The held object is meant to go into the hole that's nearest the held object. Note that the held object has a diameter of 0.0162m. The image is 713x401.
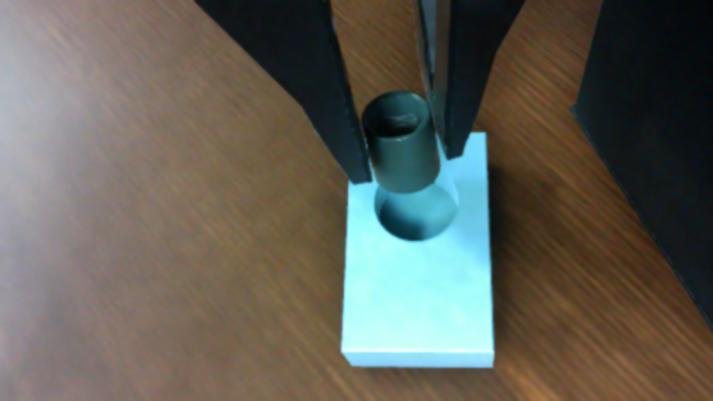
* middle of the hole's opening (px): (415, 201)
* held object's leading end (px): (407, 169)
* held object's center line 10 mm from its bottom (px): (401, 141)
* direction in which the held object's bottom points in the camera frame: [0.18, 0.62, 0.77]
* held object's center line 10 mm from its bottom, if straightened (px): (403, 150)

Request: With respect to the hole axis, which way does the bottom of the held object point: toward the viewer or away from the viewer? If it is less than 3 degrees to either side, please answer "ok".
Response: toward

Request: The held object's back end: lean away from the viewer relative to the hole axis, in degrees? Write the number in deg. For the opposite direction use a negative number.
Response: +15

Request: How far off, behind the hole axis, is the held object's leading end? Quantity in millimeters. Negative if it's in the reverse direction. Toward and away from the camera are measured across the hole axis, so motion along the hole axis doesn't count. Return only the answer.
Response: +2
